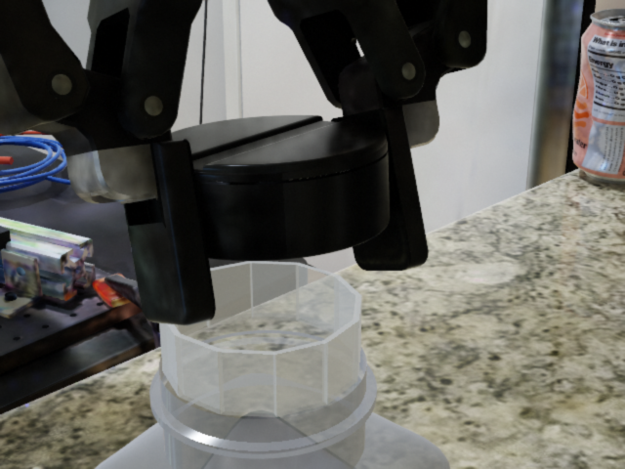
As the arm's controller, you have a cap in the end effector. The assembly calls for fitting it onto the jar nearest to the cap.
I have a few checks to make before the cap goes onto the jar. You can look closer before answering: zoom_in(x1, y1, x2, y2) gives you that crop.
zoom_in(70, 10, 420, 360)
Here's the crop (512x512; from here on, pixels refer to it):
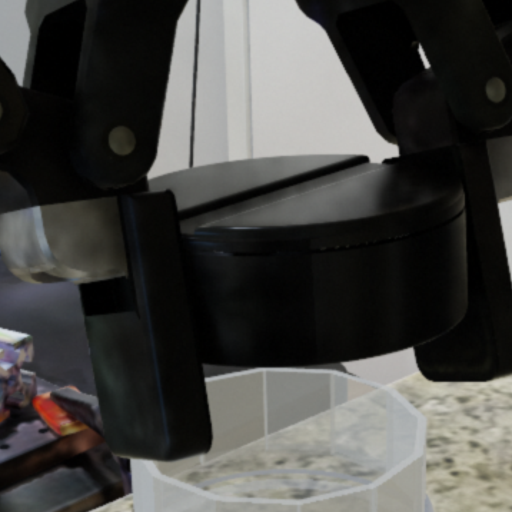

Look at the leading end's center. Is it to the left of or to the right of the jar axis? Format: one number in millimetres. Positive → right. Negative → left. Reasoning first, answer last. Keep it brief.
Leading end at (297, 314), jar at (279, 429)
Gap along the axis ≈ 17.5 mm
Pushed straight on, it lands at (299, 414)
Its miss has a component of 20.3 px right
Scale that way ≈ 6.28 px/mm
Offset = 20.3 / 6.28 = 3.2 mm
Answer: +3.2

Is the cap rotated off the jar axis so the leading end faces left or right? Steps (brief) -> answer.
Leading end at (297, 314)
20 mm back along its center line: (289, 189)
If it were straight, that would be at (295, 193)
The difference has a component of 5.5 px left
At about 6.59 px/mm, that's 5.5 / 6.59 = 0.8 mm
Its top leans asin(0.8 / 20) = 2° that way, so its leading end points right
Answer: Right

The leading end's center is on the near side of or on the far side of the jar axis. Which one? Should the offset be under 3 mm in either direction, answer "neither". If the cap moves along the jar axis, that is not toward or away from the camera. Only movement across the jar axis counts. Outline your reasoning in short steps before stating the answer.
Leading end at (297, 314), jar at (279, 429)
Gap along the axis ≈ 17.5 mm
Pushed straight on, it lands at (299, 414)
Its miss has a component of 14.9 px to the far side
Scale that way ≈ 2.87 px/mm
Offset = 14.9 / 2.87 = 5.2 mm
Answer: Far side

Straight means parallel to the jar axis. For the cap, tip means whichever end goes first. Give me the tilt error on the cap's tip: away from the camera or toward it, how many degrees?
Toward the camera, 7°

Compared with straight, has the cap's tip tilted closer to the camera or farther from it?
Closer to the camera.

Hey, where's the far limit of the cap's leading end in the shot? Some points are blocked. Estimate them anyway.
(296, 270)

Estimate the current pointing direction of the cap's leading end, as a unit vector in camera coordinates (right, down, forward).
[0.05, 0.95, 0.30]

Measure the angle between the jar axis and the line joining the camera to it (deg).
63 degrees
